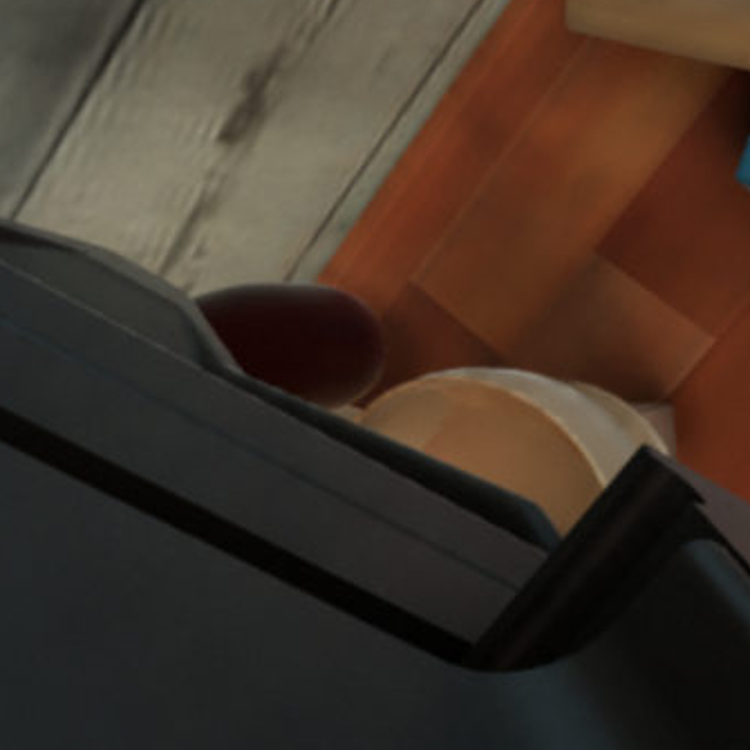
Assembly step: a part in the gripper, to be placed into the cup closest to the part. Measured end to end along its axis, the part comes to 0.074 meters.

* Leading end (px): [336, 346]
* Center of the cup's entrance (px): [460, 532]
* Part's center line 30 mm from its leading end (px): [230, 349]
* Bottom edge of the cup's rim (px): [502, 690]
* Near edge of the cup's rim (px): [609, 509]
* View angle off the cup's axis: 23°
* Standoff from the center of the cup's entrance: 13.8 mm
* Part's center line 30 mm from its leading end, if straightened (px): [233, 350]
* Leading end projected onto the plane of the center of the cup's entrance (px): [375, 345]
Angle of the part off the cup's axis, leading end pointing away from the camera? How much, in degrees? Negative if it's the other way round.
-1
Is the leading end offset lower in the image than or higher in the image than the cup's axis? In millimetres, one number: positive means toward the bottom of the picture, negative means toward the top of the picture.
-30.2
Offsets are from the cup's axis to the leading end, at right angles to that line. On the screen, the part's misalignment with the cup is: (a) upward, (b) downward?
(a) upward
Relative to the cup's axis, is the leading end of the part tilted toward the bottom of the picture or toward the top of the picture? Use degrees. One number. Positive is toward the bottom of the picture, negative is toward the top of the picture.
0
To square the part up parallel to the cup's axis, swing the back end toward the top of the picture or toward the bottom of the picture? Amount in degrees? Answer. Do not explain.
0°
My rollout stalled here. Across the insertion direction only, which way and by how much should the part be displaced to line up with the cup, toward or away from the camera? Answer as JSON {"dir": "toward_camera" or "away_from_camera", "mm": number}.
{"dir": "toward_camera", "mm": 5.9}
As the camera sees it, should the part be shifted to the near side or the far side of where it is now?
the near side
